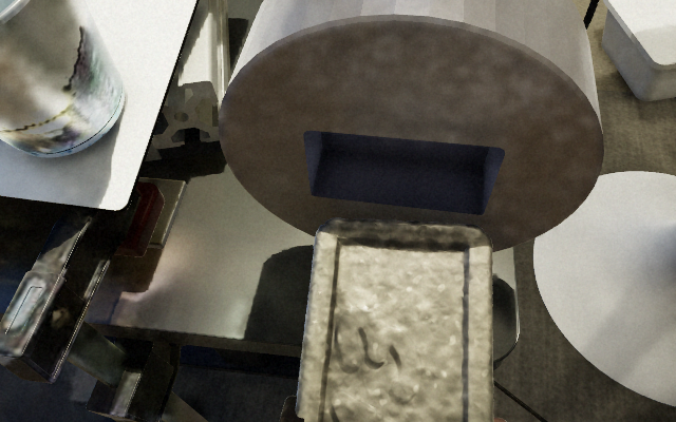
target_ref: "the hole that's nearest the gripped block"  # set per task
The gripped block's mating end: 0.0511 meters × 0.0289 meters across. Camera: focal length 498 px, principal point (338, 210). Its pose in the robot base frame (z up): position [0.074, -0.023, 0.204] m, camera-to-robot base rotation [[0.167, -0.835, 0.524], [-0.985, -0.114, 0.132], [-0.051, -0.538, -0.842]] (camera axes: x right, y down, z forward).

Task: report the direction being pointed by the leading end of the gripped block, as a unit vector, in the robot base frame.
[0.96, 0.06, 0.27]
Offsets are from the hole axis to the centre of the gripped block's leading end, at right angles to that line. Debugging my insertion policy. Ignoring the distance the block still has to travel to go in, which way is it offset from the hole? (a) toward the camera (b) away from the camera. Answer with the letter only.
b
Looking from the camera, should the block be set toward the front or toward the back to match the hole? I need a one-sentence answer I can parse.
It should be set toward the front.
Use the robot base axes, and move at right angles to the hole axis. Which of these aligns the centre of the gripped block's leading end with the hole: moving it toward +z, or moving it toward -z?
+z
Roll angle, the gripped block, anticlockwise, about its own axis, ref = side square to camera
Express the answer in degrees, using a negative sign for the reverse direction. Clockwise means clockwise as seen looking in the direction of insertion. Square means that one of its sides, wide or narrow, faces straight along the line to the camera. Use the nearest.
-1.2
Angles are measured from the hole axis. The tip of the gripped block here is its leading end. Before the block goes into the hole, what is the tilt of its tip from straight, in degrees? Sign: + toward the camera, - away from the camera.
+15.8°
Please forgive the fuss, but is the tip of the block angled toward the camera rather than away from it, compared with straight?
Yes
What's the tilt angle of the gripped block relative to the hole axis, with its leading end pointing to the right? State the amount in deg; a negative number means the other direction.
-3.8
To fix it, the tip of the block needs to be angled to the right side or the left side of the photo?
It needs to be angled to the right side.
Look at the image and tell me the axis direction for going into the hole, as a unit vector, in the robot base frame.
[1.00, 0.00, 0.00]
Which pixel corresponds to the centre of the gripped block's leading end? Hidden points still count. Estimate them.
(401, 229)
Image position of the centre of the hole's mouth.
(397, 175)
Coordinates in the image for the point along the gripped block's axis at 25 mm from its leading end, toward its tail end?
(397, 310)
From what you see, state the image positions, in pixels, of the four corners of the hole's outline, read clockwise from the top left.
(300, 128), (507, 148), (483, 215), (311, 196)
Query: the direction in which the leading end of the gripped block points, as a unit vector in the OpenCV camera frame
[0.09, -0.96, 0.28]
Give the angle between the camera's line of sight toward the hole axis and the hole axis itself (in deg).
53.3
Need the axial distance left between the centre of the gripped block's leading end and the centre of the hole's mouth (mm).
8.0
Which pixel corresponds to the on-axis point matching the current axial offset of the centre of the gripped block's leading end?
(394, 197)
